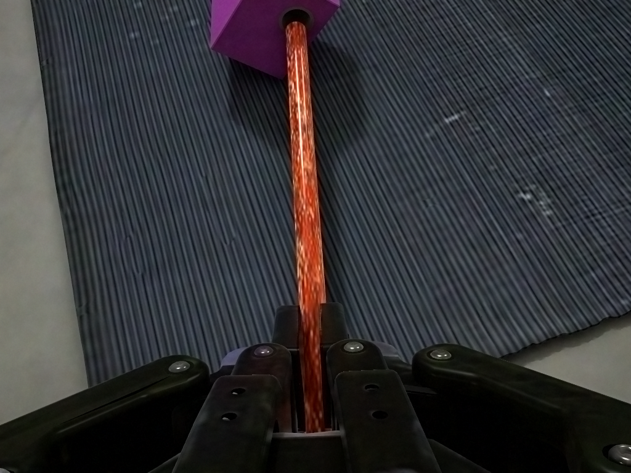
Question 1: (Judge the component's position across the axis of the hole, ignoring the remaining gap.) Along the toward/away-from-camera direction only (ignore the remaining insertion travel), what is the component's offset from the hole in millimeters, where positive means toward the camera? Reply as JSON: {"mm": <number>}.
{"mm": -2}
